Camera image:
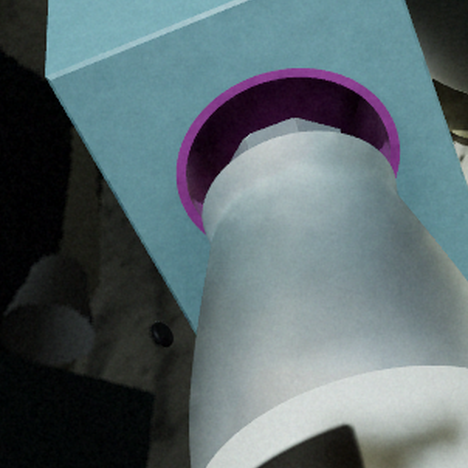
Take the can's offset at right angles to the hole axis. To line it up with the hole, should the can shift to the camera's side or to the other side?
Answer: the other side
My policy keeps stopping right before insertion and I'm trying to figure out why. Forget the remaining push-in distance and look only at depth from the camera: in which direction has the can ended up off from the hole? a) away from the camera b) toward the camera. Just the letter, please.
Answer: b
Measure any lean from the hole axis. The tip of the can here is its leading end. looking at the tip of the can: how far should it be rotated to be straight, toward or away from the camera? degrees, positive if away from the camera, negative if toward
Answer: +9.5°
